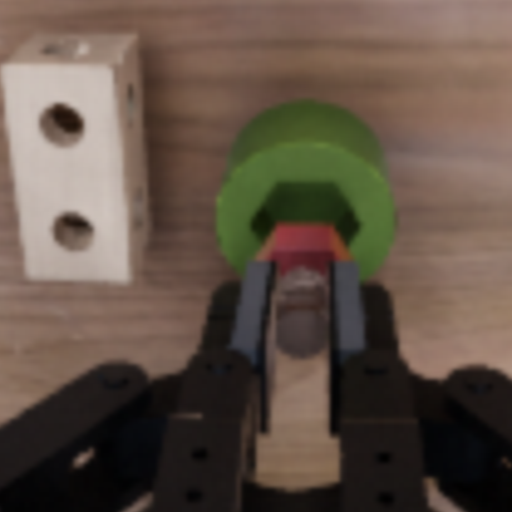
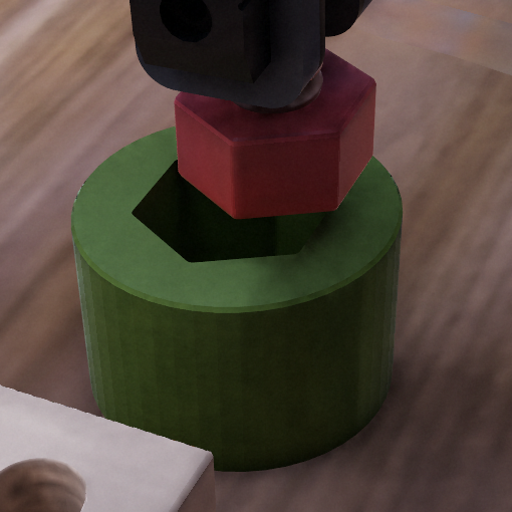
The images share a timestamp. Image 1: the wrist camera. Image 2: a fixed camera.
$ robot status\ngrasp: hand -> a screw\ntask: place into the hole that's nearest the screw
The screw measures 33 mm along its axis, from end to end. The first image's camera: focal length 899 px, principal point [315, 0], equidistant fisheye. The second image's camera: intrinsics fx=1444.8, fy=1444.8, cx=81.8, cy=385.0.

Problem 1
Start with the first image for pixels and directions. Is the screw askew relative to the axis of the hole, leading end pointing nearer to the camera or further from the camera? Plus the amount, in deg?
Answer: 0 degrees

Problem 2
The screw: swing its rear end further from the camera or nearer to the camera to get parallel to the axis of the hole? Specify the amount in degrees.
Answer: 0 degrees

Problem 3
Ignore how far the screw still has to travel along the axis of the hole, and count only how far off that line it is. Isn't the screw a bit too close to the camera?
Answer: No

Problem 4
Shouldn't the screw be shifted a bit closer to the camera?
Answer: Yes

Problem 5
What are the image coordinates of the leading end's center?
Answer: [304, 263]

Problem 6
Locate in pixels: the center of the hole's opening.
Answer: [305, 226]

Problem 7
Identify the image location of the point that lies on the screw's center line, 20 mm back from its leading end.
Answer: [302, 307]

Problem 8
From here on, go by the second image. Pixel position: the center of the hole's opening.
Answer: [234, 204]

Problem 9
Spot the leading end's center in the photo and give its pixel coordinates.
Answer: [275, 167]

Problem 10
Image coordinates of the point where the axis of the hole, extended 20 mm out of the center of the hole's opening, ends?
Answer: [230, 78]

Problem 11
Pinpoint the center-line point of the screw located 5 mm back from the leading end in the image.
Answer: [275, 135]

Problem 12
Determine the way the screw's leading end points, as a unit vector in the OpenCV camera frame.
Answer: [0.10, 0.73, 0.68]

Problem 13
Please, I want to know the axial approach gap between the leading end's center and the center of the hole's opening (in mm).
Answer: 7.8 mm

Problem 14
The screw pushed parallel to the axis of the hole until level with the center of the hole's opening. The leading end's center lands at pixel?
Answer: [275, 214]

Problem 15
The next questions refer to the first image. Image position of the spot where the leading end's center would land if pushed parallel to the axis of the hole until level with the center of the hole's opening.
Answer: [304, 247]
